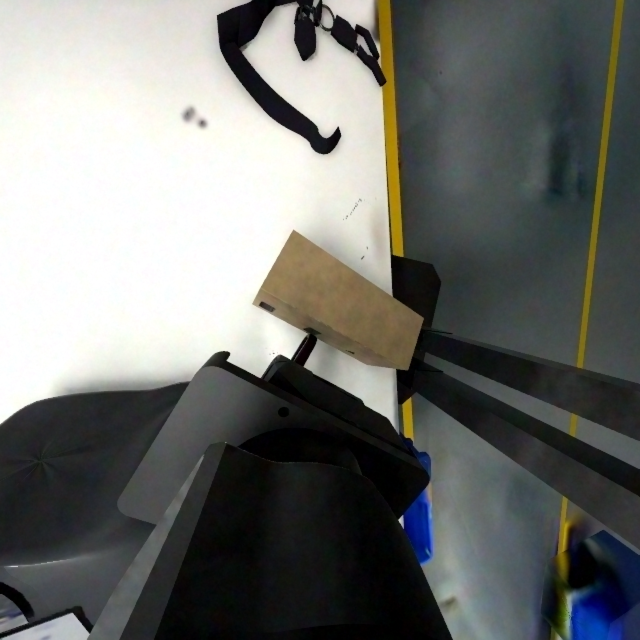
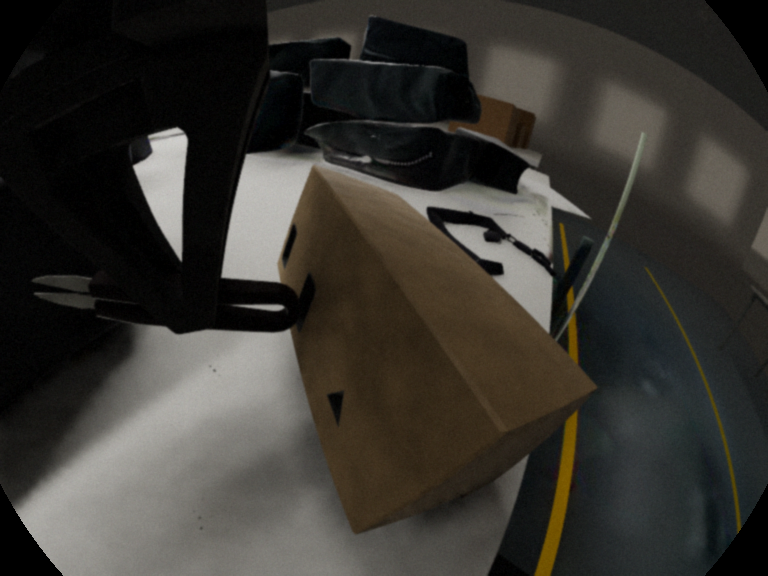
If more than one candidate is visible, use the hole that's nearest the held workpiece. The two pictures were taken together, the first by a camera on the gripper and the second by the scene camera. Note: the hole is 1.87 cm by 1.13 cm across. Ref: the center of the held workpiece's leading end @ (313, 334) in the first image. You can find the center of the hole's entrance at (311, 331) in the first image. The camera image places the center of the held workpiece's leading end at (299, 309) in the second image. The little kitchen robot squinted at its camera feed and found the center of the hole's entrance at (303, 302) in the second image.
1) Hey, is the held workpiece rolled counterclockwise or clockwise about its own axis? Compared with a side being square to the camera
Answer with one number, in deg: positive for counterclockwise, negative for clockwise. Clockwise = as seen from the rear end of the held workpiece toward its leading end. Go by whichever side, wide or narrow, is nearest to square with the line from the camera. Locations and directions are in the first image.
-16
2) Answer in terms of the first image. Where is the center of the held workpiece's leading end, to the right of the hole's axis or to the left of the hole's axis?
Right
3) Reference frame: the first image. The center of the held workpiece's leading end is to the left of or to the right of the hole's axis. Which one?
Right
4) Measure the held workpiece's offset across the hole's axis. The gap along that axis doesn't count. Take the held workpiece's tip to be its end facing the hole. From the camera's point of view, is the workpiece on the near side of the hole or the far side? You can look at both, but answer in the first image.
The far side.
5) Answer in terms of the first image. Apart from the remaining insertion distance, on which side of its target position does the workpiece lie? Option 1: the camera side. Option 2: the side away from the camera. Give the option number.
2
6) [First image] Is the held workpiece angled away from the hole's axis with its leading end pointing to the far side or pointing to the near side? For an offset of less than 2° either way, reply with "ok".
Near side
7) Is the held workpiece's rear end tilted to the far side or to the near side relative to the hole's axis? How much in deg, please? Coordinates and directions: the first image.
Far side, 7°
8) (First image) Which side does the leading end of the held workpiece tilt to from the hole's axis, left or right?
Right
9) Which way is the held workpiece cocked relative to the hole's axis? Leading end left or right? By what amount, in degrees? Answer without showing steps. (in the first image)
Right, 6°
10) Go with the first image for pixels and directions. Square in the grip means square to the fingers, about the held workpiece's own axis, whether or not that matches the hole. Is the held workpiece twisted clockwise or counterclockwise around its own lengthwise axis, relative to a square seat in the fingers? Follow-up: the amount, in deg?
Clockwise, 1°
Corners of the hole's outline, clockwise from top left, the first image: (302, 329), (309, 327), (322, 333), (313, 334)
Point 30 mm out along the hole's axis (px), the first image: (296, 365)
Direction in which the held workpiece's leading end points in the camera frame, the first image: [0.50, -0.85, 0.16]
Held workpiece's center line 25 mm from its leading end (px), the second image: (225, 304)
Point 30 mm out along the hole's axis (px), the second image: (217, 290)
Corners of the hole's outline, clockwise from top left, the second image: (309, 271), (315, 291), (299, 333), (294, 312)
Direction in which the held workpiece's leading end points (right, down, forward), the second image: [0.90, 0.07, 0.43]
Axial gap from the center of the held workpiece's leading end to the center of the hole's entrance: 1.9 mm
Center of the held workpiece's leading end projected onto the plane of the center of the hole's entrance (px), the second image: (304, 309)
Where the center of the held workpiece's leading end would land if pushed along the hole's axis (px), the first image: (314, 332)
